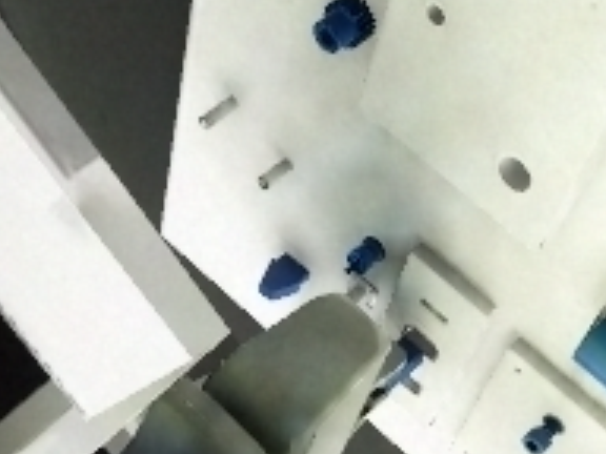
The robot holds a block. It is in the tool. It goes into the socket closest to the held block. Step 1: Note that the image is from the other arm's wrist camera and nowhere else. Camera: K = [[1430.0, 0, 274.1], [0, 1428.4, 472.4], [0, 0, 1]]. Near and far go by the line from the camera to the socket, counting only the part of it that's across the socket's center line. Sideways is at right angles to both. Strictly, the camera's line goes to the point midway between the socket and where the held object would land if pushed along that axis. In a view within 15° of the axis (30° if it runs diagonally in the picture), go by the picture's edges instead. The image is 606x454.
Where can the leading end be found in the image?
(412, 349)

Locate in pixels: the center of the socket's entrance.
(420, 342)

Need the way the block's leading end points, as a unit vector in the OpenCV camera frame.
[0.71, -0.56, 0.42]

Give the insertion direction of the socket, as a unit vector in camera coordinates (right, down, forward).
[0.68, -0.61, 0.41]

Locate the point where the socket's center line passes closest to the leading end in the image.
(413, 349)

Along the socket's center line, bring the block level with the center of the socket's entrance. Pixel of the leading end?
(419, 342)

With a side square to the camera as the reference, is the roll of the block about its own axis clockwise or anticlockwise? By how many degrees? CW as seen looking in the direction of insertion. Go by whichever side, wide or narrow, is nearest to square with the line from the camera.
Can't tell exactly from this view: somewhere between 0° and 43° anticlockwise. A closer look or another angle would help.

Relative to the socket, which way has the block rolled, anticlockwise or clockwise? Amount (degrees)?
Unclear from this view: somewhere between 7° clockwise and 37° anticlockwise. I'd look again from closer, or from another side.

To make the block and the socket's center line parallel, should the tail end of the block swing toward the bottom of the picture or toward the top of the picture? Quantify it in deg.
Hard to tell from this view: probably between 12° up and 15° down. A closer look or another angle would help.

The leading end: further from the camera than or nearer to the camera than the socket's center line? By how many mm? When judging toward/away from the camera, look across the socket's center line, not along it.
Hard to tell from this view: probably between 10 mm nearer and 3 mm further. A closer look or another angle would help.
